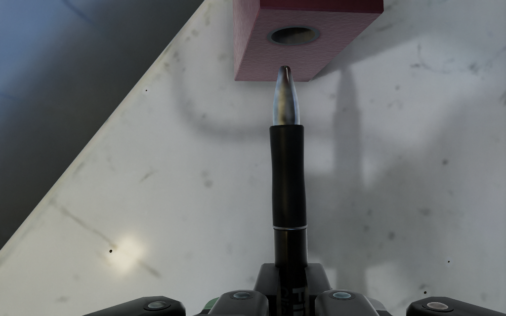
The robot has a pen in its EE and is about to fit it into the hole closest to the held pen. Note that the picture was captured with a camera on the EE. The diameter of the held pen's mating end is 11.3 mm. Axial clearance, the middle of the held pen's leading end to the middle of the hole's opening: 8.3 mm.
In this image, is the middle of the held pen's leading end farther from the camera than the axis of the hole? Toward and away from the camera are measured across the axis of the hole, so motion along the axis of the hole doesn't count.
yes
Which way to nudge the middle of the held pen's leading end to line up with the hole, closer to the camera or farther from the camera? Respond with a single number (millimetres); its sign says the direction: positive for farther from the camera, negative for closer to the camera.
-4.0
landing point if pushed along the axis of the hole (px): [283, 41]
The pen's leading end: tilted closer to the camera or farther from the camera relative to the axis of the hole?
closer
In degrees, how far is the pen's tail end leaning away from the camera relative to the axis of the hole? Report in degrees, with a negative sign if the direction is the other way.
+4
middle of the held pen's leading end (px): [284, 66]
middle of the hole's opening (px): [293, 36]
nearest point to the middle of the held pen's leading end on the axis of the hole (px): [293, 62]
